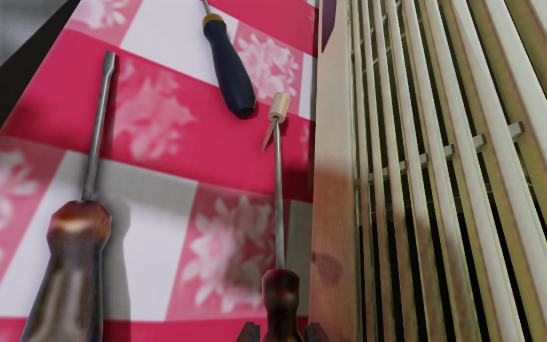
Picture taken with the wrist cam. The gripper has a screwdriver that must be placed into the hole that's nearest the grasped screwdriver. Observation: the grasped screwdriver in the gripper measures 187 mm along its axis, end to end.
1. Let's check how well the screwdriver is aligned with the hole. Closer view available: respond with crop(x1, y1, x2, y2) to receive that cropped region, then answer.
crop(230, 100, 330, 200)
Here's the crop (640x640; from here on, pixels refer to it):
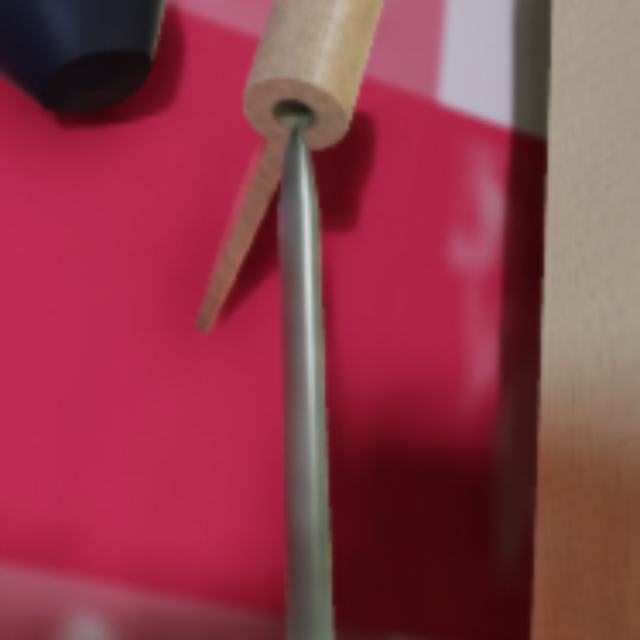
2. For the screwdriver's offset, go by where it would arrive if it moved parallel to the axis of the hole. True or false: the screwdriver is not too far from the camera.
False
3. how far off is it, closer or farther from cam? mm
farther, 1.8 mm
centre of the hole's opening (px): (294, 114)
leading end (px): (296, 127)
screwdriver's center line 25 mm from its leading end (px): (301, 309)
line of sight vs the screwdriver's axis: 51.6 degrees
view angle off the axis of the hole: 52.6 degrees
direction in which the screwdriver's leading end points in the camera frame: [-0.02, -0.90, 0.43]
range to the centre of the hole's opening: 17.4 cm
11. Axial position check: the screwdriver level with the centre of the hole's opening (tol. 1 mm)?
yes
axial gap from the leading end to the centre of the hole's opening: 0.2 mm
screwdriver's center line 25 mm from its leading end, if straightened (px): (244, 305)
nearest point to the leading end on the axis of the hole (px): (294, 116)
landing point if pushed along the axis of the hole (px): (296, 125)
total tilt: 14.6 degrees
